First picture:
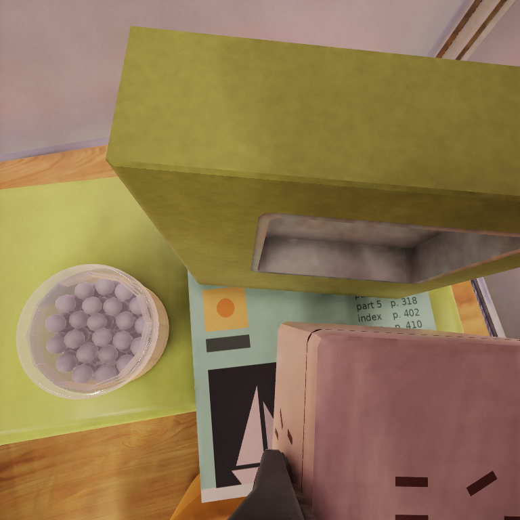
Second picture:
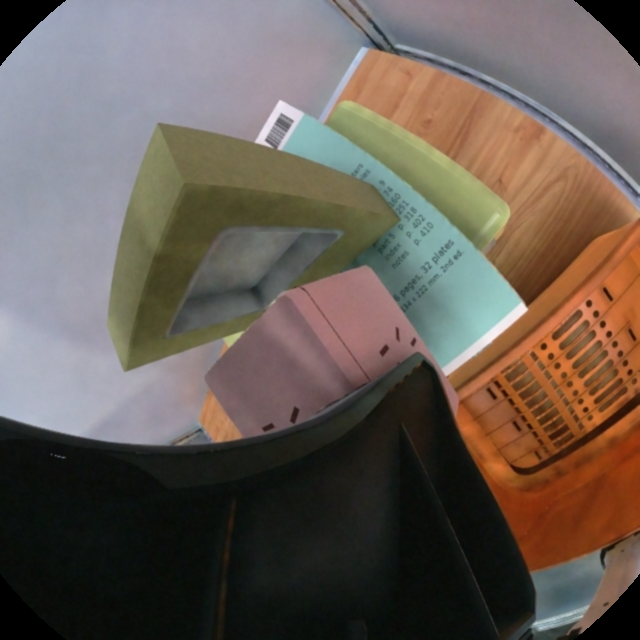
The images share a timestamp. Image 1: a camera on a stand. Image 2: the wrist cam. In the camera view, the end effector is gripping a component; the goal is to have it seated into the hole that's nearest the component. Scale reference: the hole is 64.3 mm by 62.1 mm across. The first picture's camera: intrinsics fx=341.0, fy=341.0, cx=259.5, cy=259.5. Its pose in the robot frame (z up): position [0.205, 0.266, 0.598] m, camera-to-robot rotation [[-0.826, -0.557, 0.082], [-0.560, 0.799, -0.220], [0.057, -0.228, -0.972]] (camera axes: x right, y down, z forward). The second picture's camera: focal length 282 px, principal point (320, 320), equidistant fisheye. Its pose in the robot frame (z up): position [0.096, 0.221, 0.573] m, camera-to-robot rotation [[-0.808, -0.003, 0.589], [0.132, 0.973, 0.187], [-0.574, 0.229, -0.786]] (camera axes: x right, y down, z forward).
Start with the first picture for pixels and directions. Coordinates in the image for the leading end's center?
(389, 329)

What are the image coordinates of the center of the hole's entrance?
(363, 259)

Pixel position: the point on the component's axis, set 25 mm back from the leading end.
(389, 417)

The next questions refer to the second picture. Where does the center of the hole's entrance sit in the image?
(251, 283)

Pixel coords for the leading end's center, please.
(284, 317)

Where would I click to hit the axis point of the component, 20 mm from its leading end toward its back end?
(314, 360)

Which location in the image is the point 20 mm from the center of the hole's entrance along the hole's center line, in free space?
(274, 323)

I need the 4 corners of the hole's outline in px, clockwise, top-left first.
(224, 232), (341, 233), (265, 308), (166, 337)

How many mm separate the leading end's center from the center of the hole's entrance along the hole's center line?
21.2 mm

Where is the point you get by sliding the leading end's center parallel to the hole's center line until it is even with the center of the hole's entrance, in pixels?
(258, 273)

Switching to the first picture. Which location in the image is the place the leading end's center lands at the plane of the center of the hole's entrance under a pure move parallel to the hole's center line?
(388, 260)

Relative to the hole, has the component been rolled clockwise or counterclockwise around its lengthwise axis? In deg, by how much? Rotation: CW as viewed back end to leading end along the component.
2 deg clockwise

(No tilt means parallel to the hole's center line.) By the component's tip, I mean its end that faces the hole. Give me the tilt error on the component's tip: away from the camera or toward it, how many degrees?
Toward the camera, 5°

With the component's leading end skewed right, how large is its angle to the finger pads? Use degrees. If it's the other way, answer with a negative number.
1

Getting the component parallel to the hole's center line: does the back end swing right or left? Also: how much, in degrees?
1 deg right

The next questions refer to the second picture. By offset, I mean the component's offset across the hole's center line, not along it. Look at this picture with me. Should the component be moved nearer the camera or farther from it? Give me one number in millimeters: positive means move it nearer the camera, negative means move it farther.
-6.0 mm

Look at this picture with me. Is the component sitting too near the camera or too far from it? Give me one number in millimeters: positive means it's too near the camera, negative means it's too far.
+6.0 mm
